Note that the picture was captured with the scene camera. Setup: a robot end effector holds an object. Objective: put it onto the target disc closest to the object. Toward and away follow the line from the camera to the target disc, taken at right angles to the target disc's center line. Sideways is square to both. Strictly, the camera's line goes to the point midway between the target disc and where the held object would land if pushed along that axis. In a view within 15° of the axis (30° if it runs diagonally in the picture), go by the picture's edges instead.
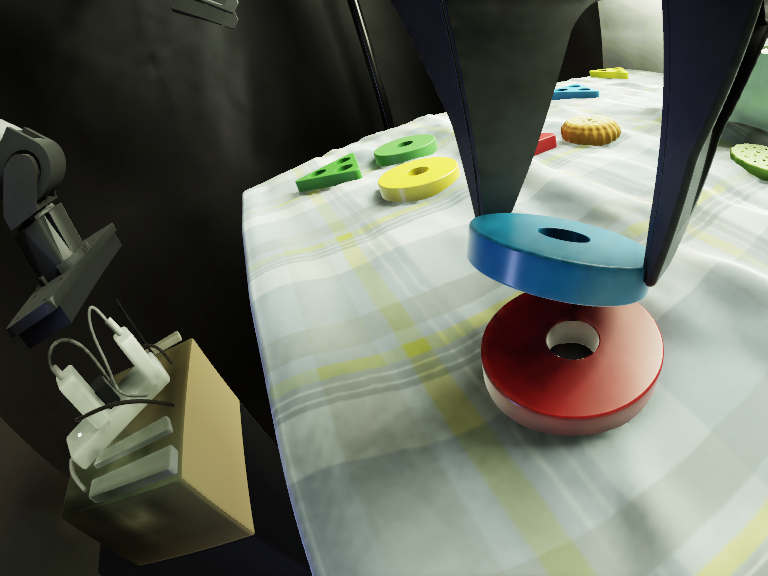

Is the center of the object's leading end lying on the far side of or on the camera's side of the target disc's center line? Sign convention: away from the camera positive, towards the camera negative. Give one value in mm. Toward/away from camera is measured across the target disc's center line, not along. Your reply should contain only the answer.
11
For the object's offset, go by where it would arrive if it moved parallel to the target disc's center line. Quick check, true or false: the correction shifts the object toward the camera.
True
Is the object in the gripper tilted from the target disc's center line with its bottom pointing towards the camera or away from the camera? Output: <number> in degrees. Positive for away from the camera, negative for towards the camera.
-18.3
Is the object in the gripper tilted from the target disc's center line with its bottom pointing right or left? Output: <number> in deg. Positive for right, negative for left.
-12.3
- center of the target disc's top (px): (573,338)
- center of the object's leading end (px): (558,267)
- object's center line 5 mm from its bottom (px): (561,247)
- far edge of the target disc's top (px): (572,280)
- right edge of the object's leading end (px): (645,286)
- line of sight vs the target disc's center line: 45.1°
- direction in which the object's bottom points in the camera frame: [-0.04, 0.92, 0.38]
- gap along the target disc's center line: 12 mm
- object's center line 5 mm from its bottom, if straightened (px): (557,249)
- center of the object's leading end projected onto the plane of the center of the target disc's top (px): (558,307)
